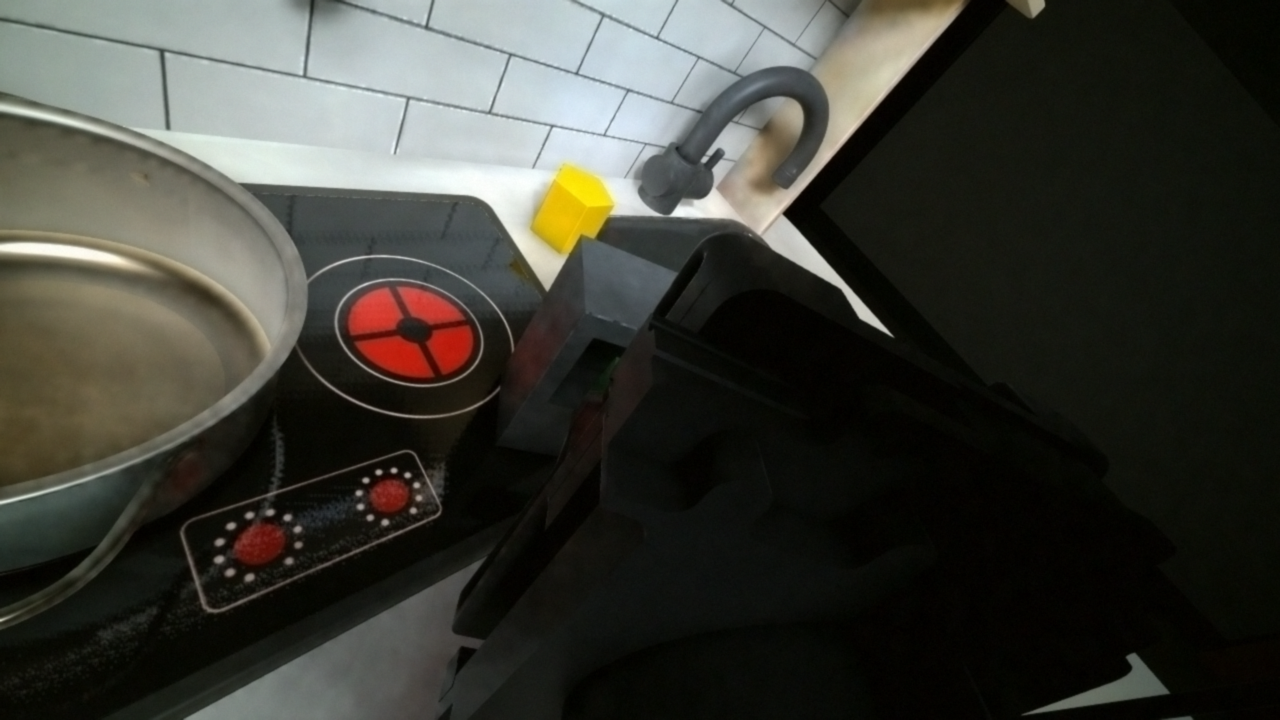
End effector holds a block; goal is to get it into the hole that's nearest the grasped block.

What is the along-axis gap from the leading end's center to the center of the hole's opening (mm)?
7 mm
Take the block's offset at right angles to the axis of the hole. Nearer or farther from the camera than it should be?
farther
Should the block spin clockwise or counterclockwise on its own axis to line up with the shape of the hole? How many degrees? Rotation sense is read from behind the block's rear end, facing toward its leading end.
clockwise, 3 deg
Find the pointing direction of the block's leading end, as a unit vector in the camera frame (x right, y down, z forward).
[0.09, -0.76, 0.65]
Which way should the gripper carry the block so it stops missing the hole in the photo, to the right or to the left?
It should carry it to the left.
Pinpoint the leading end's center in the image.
x=625, y=399
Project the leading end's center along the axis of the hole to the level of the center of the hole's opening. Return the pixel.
x=623, y=384
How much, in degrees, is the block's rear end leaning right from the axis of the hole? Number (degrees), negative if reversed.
-11
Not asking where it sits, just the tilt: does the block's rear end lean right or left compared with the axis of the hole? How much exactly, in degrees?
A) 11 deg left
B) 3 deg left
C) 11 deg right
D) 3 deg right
A
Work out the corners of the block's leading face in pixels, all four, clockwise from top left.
x=616, y=356, x=684, y=384, x=633, y=434, x=572, y=412
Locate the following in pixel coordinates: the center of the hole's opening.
x=602, y=381
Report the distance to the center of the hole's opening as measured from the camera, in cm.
18.3 cm
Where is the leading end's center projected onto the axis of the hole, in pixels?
x=604, y=396
